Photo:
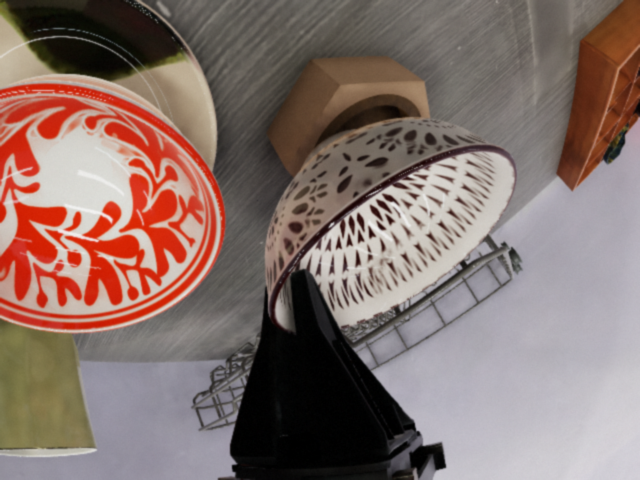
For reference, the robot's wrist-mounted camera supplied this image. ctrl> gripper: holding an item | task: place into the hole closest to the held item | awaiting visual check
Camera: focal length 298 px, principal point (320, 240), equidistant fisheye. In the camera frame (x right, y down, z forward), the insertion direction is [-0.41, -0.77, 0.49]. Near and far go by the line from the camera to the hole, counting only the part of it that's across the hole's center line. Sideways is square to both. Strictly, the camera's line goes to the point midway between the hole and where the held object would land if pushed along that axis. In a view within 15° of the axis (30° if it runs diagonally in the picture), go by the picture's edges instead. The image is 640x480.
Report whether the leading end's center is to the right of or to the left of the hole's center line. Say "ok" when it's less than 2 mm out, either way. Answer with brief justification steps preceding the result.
Leading end at (342, 167), hole at (370, 151)
Gap along the axis ≈ 1.6 mm
Pushed straight in, it lands at (341, 165)
Its miss has a component of 32.3 px left
Scale that way ≈ 1.94 px/mm
Offset = 32.3 / 1.94 = 16.6 mm
Final answer: Left
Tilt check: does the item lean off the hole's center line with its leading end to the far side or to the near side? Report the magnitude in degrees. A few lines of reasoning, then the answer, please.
Leading end at (342, 167)
50 mm back along its center line: (396, 243)
If it were straight, that would be at (396, 245)
The difference has a component of 1.1 px to the near side
At about 0.88 px/mm, that's 1.1 / 0.88 = 1.2 mm
Its rear end leans asin(1.2 / 50) = 1° that way, so its leading end points to the far side
Final answer: Far side, 1 degree
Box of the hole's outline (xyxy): [321, 105, 413, 189]
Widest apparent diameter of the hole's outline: 105 px
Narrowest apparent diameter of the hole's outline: 67 px
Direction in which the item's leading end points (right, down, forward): [-0.40, -0.76, 0.52]
